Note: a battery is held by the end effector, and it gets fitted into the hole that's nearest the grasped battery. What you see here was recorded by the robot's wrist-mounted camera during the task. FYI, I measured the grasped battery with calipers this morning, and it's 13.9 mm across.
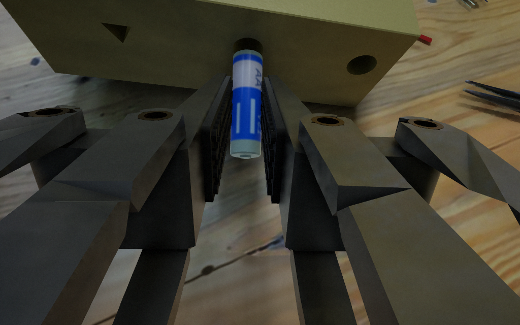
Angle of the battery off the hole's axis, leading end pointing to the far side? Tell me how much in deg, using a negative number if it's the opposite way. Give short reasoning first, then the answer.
If it were straight, the battery would be seen about 48° from end-on
It's seen about 61° from end-on
Its rear end leans 61 - 48 = 13° to the far side, so its leading end points to the near side
Answer: -13
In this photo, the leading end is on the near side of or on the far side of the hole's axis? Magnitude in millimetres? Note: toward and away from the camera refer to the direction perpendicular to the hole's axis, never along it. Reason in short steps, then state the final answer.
Leading end at (247, 56), hole at (248, 49)
Gap along the axis ≈ 4.0 mm
Pushed straight in, it lands at (248, 50)
Its miss has a component of 0.6 px to the far side
Scale that way ≈ 1.52 px/mm
Offset = 0.6 / 1.52 = 0.4 mm
Answer: 0.4 mm to the far side
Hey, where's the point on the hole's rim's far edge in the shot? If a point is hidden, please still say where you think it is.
(247, 60)
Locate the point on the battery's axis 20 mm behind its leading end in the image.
(246, 96)
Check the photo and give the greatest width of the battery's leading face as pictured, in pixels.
29
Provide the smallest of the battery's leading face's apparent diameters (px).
15
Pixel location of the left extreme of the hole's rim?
(232, 48)
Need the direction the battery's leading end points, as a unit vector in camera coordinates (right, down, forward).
[0.02, -0.99, 0.15]
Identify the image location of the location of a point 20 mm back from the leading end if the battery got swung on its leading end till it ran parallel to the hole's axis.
(246, 92)
